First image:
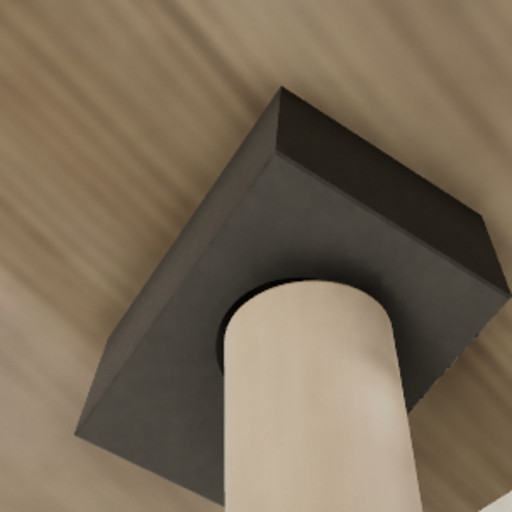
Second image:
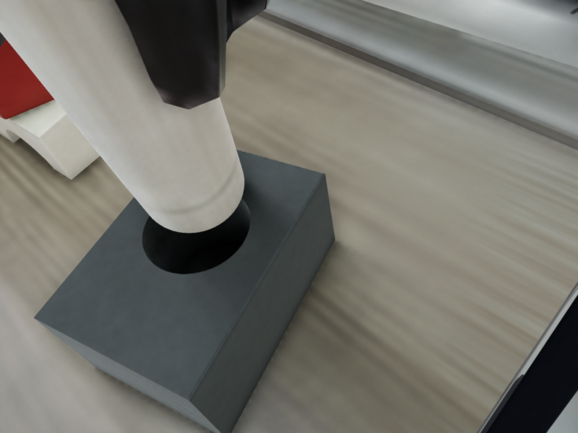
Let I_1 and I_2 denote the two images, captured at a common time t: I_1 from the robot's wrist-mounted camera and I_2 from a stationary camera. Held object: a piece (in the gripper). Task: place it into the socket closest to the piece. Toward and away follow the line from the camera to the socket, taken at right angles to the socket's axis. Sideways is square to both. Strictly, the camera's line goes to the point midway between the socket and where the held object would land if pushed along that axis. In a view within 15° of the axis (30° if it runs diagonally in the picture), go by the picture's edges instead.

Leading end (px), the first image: (308, 335)
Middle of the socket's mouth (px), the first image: (300, 350)
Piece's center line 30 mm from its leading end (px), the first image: (323, 483)
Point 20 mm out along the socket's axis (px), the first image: (299, 416)
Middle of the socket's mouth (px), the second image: (195, 226)
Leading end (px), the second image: (193, 186)
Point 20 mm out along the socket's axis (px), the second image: (172, 181)
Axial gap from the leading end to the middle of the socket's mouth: 7.9 mm
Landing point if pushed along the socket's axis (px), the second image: (201, 203)
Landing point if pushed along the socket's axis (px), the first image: (308, 312)

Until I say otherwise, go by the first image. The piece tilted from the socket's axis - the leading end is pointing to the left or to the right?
Left

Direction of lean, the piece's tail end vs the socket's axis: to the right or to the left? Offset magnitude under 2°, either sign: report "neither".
Right

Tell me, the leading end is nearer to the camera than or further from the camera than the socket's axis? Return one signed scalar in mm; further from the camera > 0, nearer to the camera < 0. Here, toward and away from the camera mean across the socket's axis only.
-8.5

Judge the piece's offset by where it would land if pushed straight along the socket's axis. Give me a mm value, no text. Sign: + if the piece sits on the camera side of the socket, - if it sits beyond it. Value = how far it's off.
8.5

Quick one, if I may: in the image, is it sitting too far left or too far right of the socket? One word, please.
right

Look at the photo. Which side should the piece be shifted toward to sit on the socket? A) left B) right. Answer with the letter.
A

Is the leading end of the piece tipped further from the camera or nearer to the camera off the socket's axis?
Nearer

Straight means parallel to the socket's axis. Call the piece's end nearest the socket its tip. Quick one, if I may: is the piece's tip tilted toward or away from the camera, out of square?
Toward
